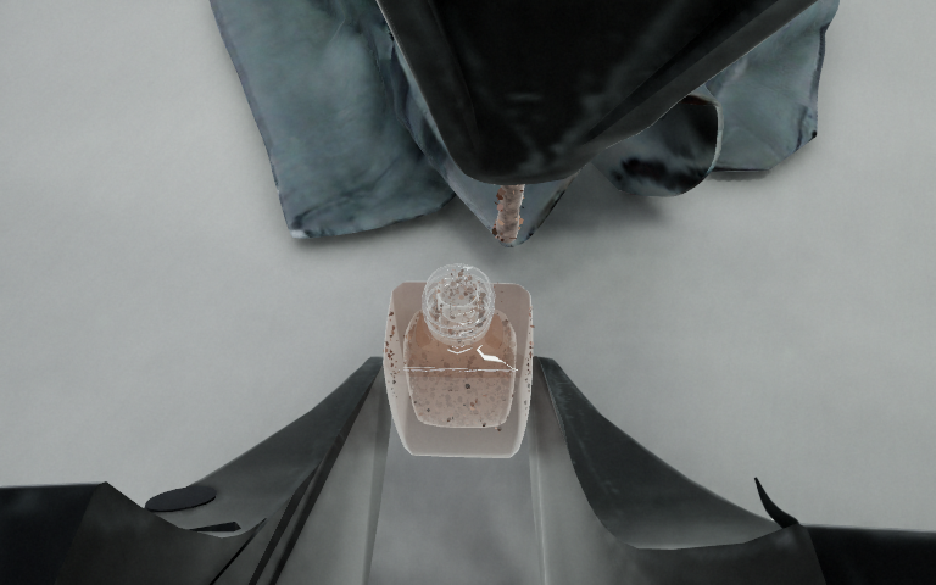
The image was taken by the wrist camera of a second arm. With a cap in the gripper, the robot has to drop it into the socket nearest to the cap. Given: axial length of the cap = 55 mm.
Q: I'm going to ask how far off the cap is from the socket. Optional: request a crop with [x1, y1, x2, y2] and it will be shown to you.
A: [430, 120, 650, 340]
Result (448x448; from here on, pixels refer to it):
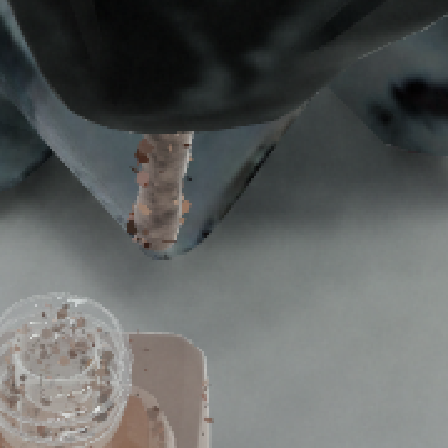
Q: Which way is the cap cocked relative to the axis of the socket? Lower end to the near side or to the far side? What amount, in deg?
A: Far side, 8°
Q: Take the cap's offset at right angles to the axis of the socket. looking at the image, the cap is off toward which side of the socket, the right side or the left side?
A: the right side
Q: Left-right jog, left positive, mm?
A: 7.0 mm
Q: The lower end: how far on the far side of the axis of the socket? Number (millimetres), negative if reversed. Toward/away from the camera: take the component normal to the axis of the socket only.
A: +5.2
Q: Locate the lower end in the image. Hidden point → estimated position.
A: (151, 235)
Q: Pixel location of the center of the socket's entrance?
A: (56, 343)
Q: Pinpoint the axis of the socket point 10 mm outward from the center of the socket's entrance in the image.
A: (55, 262)
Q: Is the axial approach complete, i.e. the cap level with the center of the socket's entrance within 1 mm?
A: No
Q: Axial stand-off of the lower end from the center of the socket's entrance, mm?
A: 7.2 mm
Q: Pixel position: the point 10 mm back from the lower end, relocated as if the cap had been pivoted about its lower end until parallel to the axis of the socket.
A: (158, 143)
